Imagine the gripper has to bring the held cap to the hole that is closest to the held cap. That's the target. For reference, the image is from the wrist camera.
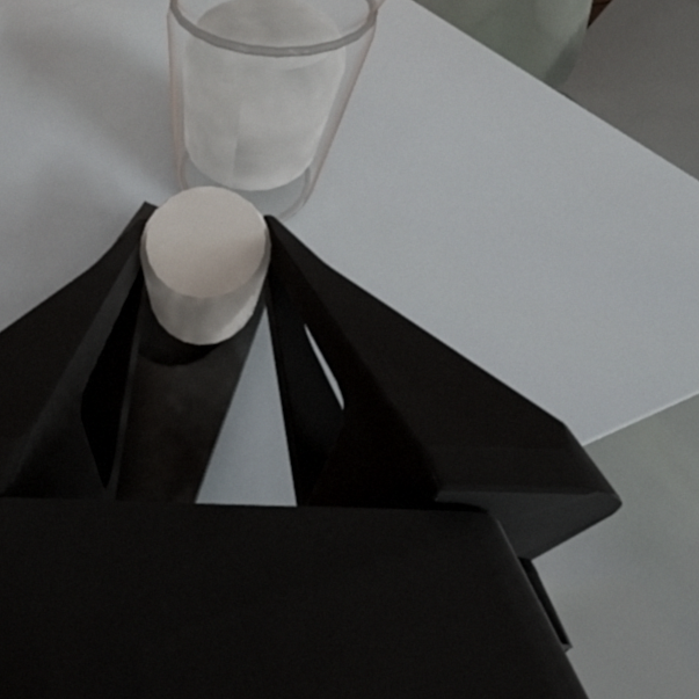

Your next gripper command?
Shift the held cap 9 mm left. Then slide it straight in.
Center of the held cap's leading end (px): (204, 282)
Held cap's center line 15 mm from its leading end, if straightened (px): (205, 261)
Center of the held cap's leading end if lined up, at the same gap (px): (176, 281)
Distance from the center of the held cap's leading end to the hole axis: 9 mm
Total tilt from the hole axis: 1°
